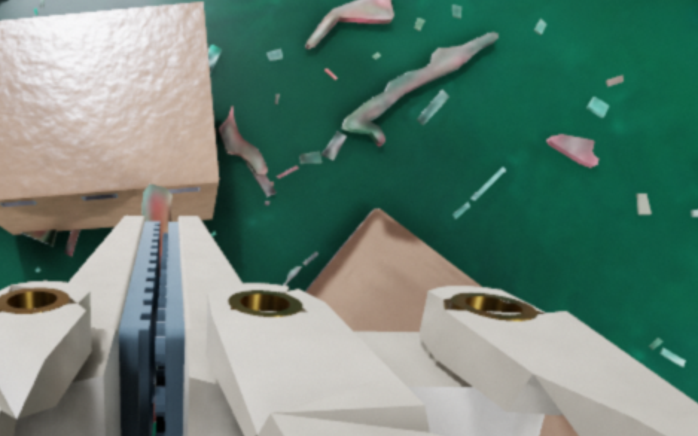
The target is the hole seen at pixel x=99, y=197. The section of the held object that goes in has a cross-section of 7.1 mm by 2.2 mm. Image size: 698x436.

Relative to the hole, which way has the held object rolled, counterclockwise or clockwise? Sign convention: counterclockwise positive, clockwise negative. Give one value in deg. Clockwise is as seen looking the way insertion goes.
-4
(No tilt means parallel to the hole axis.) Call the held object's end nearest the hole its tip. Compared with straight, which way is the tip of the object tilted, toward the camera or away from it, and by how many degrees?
Away from the camera, 5°
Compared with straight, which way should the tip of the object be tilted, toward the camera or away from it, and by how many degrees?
Toward the camera, 5°
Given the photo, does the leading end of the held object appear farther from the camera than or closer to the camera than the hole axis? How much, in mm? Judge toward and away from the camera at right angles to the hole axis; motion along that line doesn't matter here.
11.4 mm closer
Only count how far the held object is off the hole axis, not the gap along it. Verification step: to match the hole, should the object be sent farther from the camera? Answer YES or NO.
YES
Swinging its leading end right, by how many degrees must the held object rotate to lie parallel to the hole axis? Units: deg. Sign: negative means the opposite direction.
-1
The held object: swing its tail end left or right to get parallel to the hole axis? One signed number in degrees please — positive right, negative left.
+1
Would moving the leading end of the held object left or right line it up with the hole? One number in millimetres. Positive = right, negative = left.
-13.3
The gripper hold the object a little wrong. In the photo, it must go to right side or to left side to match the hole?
Left side
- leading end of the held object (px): [155, 185]
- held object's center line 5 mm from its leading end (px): [156, 205]
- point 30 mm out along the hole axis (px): [105, 319]
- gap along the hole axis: 1.5 mm
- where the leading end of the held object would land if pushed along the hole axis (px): [155, 178]
